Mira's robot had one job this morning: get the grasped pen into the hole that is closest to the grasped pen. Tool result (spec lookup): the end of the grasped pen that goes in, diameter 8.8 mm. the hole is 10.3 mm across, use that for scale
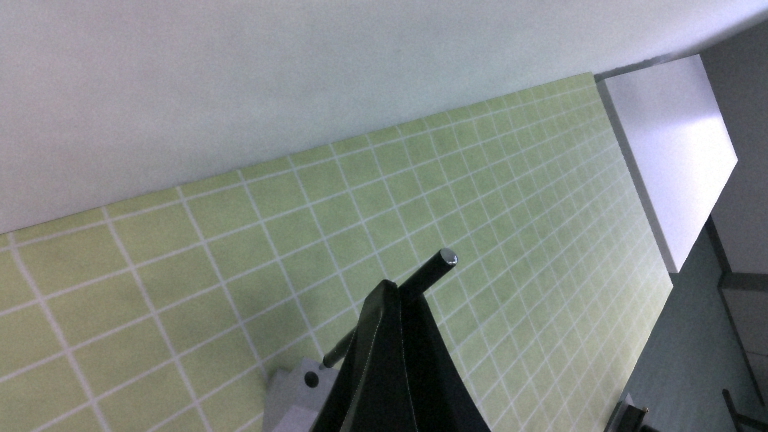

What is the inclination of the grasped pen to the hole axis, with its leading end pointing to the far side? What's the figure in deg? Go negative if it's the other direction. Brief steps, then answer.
If it were straight, the grasped pen would be seen about 47° from end-on
It's seen about 24° from end-on
Its back end leans 47 - 24 = 23° to the near side, so its leading end points to the far side
Answer: 23
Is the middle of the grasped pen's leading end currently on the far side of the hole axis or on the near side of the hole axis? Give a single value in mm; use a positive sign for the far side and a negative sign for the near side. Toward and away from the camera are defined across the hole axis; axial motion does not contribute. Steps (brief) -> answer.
Leading end at (320, 367), hole at (311, 379)
Gap along the axis ≈ 8.8 mm
Pushed straight in, it lands at (313, 376)
Its miss has a component of 3.4 px to the far side
Scale that way ≈ 1.29 px/mm
Offset = 3.4 / 1.29 = 2.6 mm
Answer: 2.6
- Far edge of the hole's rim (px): (315, 374)
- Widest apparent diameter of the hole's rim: 16 px
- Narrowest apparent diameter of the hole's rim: 13 px
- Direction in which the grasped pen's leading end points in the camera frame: [-0.51, 0.68, 0.53]
